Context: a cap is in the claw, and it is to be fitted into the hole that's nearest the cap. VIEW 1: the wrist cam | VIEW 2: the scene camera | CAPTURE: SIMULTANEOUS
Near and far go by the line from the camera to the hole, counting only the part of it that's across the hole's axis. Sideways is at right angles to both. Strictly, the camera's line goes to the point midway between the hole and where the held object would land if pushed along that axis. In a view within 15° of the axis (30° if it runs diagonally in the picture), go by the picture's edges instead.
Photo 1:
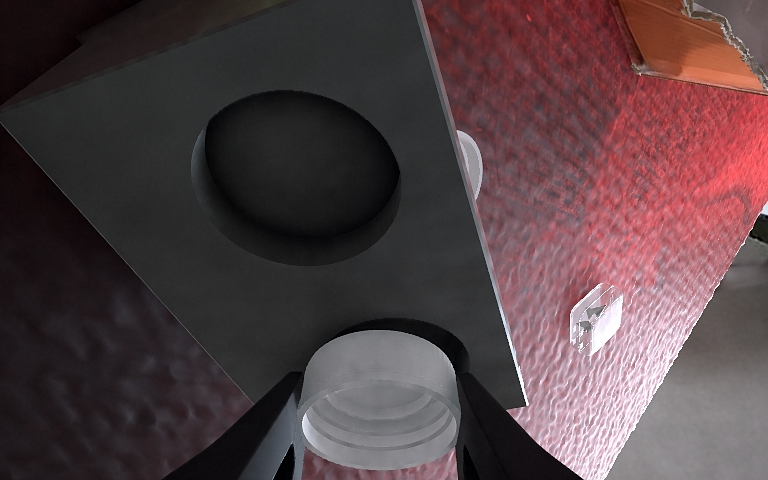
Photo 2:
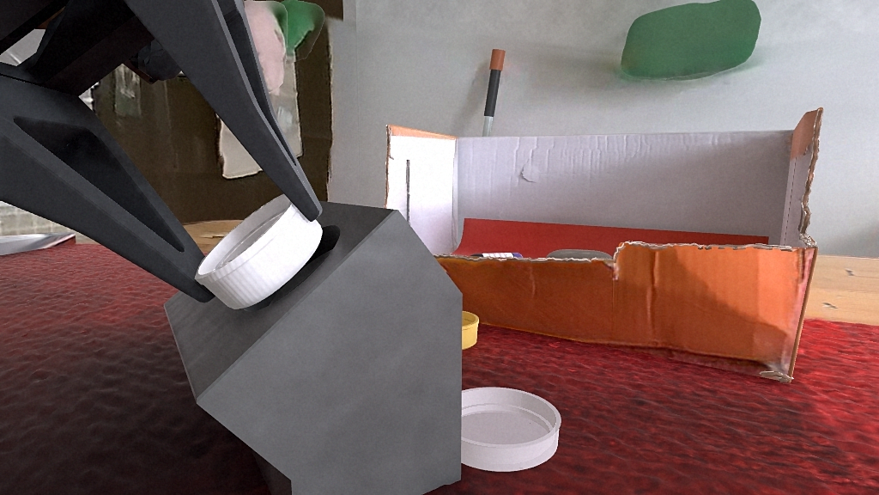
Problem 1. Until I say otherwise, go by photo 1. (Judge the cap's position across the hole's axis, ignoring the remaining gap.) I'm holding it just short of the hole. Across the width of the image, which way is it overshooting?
To the left.

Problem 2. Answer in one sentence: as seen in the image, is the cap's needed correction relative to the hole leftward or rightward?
Its needed correction is rightward.

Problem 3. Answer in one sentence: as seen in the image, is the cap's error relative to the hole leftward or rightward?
Its error is leftward.
